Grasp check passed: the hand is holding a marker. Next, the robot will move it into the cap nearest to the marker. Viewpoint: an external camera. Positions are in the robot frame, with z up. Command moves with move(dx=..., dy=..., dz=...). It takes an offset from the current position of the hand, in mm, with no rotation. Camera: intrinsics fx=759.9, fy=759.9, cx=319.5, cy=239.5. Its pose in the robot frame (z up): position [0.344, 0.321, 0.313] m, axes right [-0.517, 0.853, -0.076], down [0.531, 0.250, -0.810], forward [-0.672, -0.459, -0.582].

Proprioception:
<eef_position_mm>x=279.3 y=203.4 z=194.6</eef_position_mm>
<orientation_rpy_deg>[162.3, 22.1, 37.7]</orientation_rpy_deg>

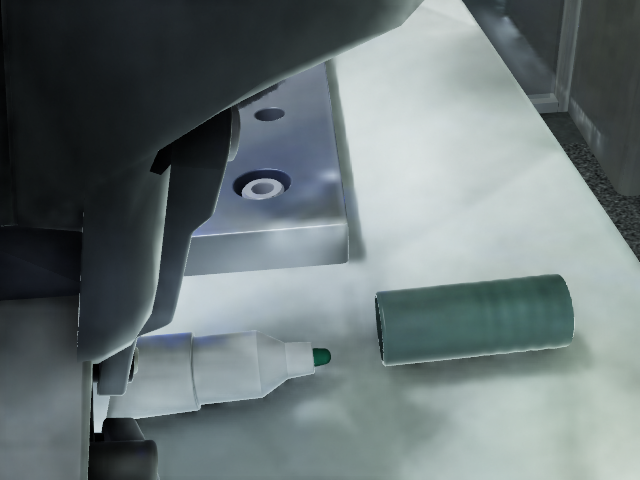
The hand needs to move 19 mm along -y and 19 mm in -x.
move(dx=-19.0, dy=-19.0, dz=0.0)
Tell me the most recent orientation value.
[162.3, 22.1, 37.7]
